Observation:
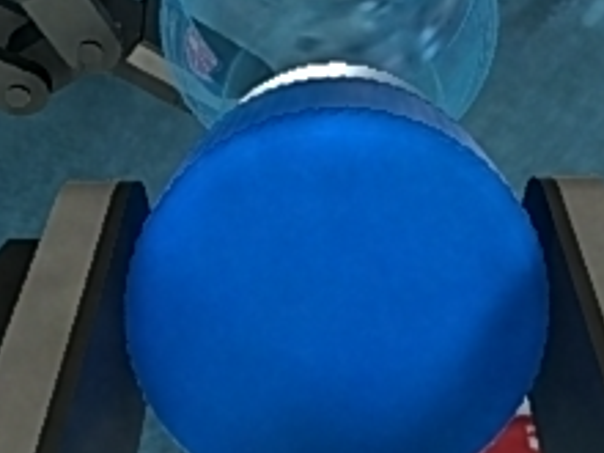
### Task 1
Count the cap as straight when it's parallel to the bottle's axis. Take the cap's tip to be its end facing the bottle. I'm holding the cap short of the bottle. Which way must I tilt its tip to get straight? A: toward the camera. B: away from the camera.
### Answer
A
